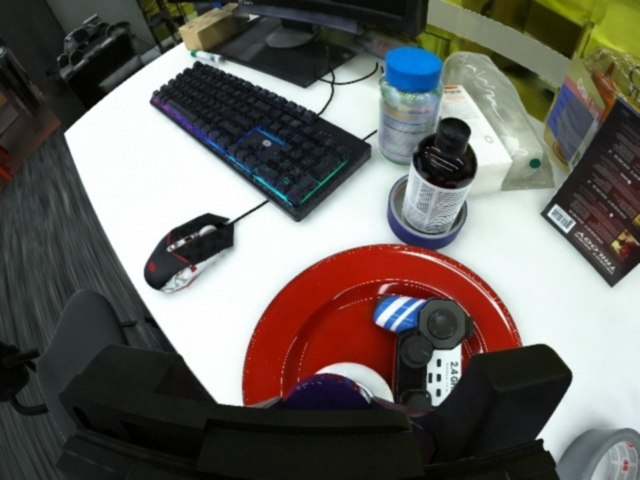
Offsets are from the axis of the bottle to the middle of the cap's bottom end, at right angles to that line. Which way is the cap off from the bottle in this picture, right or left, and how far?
Left, 9.3 mm

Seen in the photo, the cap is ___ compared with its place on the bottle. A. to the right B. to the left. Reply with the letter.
B
